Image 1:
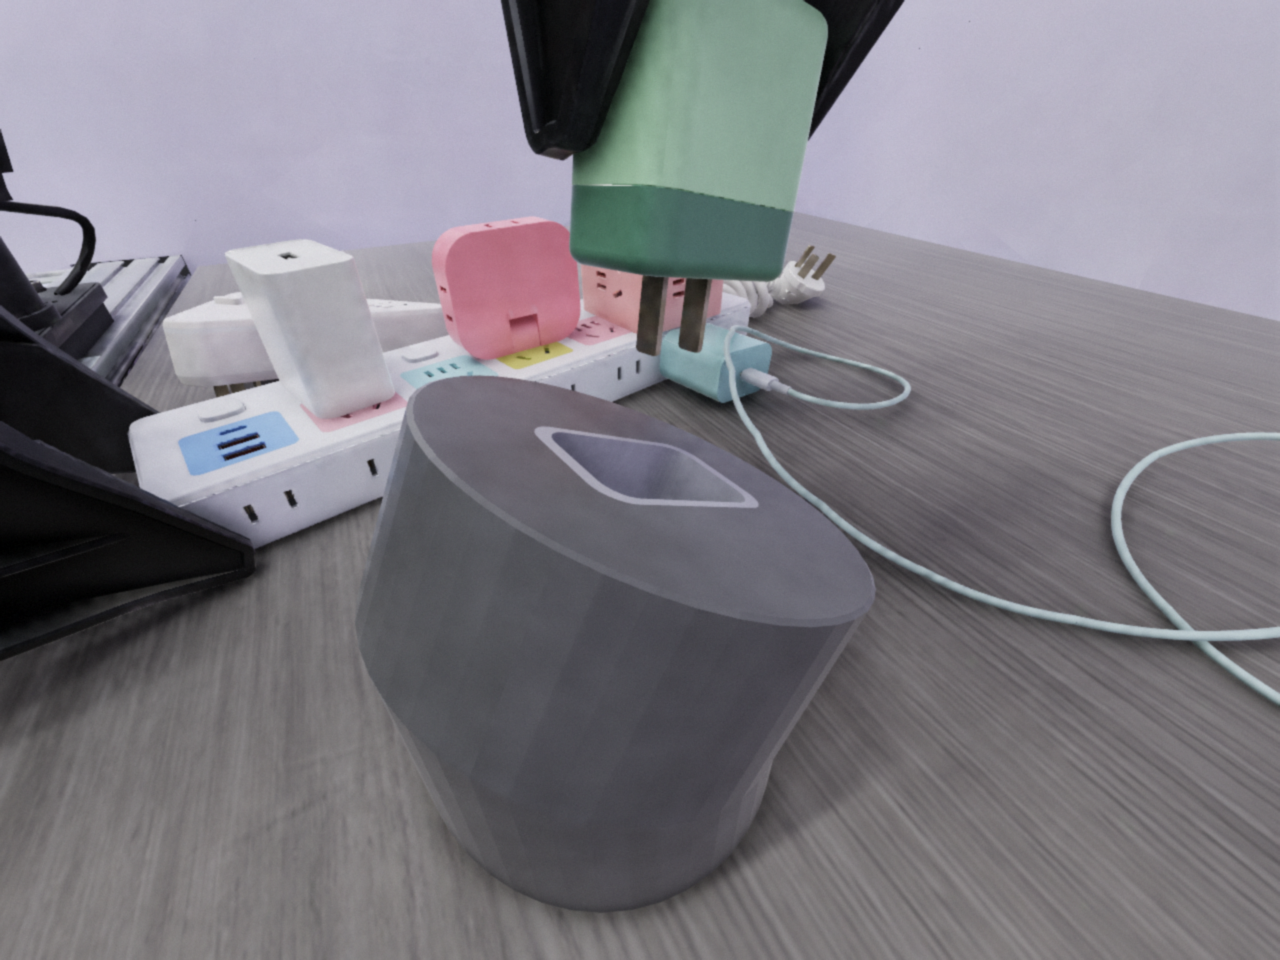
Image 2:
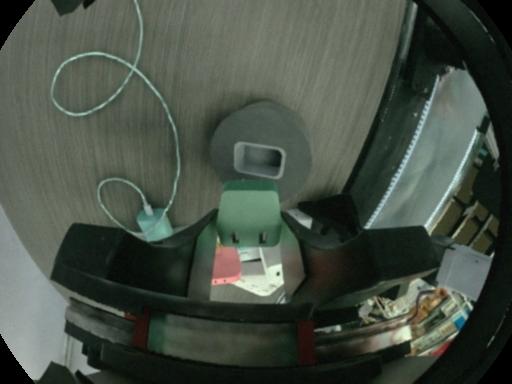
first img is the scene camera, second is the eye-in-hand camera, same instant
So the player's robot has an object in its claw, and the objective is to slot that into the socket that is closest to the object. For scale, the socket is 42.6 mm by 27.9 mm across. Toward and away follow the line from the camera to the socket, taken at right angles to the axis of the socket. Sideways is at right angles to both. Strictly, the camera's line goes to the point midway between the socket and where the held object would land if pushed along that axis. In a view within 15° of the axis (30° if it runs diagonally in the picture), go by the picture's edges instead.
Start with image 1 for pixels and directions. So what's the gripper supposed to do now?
Swing the object's back end 15.6° to the right and 6.4° away from the viewer, pivoting on its leading end. Roll it 2.8° clockwise, as seen from its back end. Move the object 7 mm to the right and 7 mm toward the viewer. Then push it straight in.
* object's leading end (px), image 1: (669, 352)
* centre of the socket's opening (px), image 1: (653, 468)
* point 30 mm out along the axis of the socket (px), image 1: (710, 336)
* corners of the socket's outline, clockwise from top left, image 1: (540, 429), (677, 448), (755, 503), (616, 497)
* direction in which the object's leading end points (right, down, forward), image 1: [-0.10, 0.91, 0.41]
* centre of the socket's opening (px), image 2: (258, 160)
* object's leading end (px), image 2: (250, 180)
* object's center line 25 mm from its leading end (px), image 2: (250, 200)
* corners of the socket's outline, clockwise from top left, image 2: (237, 143), (282, 150), (279, 177), (236, 169)
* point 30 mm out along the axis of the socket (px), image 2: (249, 174)
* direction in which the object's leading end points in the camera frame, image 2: [0.00, -0.64, 0.77]
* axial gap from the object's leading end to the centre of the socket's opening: 23 mm
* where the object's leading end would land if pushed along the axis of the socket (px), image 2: (257, 169)
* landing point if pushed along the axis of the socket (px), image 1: (629, 448)
